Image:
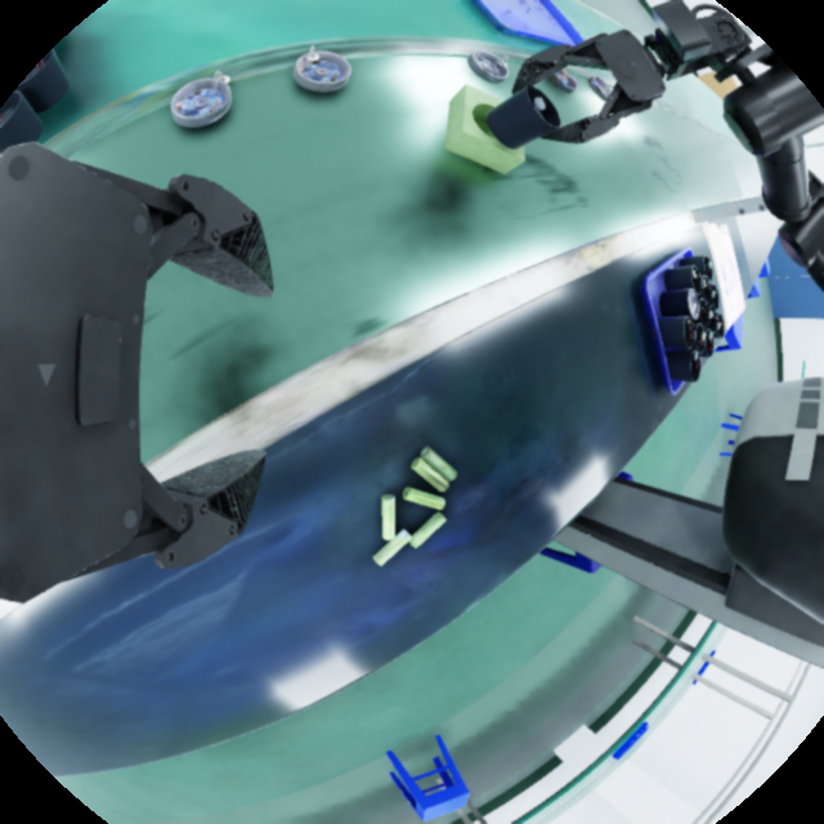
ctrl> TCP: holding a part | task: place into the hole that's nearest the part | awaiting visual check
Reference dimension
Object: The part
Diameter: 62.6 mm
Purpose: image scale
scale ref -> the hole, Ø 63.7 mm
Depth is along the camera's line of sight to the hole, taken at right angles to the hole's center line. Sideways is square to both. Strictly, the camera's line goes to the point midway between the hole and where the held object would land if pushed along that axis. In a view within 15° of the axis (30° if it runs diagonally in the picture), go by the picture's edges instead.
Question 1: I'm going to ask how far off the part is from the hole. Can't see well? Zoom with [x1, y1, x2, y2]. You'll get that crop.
[450, 50, 600, 200]
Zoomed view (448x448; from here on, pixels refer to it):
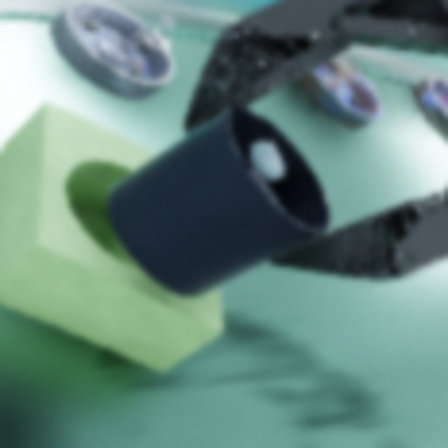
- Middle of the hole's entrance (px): (129, 215)
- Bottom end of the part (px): (158, 239)
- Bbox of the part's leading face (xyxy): [105, 183, 208, 299]
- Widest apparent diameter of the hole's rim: 146 px
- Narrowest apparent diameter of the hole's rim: 81 px
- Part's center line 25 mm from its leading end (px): (201, 214)
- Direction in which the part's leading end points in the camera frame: [-0.54, -0.06, 0.84]
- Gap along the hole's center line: 5 mm
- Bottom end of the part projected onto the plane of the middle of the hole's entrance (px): (151, 245)
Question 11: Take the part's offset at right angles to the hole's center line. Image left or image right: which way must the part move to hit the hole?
Image left
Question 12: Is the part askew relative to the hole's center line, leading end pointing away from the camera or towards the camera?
Towards
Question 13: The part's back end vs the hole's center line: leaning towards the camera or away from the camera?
Away
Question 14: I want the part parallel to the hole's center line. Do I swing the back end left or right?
Left
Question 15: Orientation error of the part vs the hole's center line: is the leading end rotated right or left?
Left
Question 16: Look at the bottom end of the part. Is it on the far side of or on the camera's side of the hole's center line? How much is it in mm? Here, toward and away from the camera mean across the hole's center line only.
Unclear from this view: probably between 14 mm to the camera's side and 1 mm to the camera's side. I'd look again from closer, or from another side.
